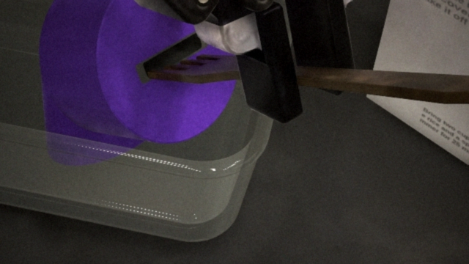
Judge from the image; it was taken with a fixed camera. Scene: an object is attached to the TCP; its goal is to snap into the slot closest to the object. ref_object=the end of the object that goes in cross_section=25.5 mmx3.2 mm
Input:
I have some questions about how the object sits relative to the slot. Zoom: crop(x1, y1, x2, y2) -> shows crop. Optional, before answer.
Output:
crop(80, 0, 290, 210)
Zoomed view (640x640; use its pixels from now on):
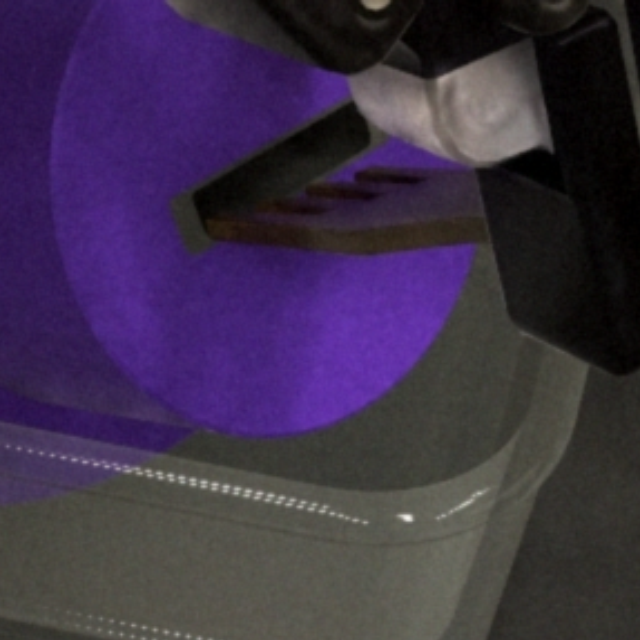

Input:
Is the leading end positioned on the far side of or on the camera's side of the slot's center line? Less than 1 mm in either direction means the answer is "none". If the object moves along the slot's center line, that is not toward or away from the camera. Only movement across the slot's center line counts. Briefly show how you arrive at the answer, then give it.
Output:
Leading end at x=292, y=202, slot at x=284, y=168
Gap along the axis ≈ 2.7 mm
Pushed straight in, it lands at x=279, y=201
Its miss has a component of 3.0 px towards the camera
Scale that way ≈ 6.34 px/mm
Offset = 3.0 / 6.34 = 0.5 mm
=> none

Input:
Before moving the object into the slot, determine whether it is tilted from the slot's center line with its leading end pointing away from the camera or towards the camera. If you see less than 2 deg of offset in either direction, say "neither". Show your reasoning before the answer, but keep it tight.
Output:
If it were straight, the object would be seen about 37° from end-on
It's seen about 26° from end-on
Its tail end leans 37 - 26 = 11° towards the camera, so its leading end points away from the camera
=> Away

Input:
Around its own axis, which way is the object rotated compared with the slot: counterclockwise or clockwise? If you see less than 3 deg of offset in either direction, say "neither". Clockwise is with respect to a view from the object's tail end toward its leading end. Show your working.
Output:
Across its leading end, its midline runs from x=289, y=191 to x=295, y=214
Matched to the slot, that would run from x=287, y=191 to x=296, y=213
So it's rolled about 10° clockwise
=> Clockwise

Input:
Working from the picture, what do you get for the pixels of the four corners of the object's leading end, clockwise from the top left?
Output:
x=203, y=217, x=373, y=165, x=378, y=187, x=208, y=241

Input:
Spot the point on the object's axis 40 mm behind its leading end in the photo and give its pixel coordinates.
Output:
x=444, y=214

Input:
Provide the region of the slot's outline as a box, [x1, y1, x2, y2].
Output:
[190, 97, 374, 242]

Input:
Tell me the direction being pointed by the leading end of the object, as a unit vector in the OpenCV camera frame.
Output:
[-0.49, -0.09, 0.87]

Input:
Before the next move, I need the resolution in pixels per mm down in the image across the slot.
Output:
7.9

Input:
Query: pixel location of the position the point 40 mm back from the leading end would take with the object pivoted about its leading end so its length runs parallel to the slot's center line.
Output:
x=499, y=216

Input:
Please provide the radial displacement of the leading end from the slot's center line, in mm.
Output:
4.2 mm
